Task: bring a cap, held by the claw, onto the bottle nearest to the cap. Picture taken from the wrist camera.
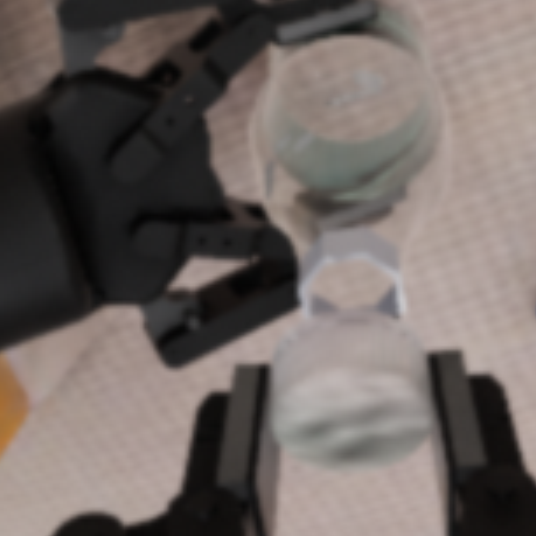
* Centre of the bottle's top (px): (352, 299)
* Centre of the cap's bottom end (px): (349, 363)
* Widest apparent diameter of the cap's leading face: 155 px
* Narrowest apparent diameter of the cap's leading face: 103 px
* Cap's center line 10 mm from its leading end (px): (351, 401)
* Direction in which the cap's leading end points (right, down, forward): [-0.07, -0.63, 0.77]
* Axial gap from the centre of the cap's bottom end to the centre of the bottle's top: 36.7 mm
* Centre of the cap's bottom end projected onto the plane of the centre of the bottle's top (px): (349, 270)

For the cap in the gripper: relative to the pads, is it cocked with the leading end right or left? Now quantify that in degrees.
0.1° right

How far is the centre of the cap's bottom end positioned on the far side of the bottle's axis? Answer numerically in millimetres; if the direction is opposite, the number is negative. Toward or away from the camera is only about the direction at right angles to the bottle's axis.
-7.9

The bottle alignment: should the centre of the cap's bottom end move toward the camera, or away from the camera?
Away

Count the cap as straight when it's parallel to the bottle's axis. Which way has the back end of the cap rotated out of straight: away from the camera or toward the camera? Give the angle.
Away from the camera, 12.0°
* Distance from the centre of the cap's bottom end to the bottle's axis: 7.9 mm
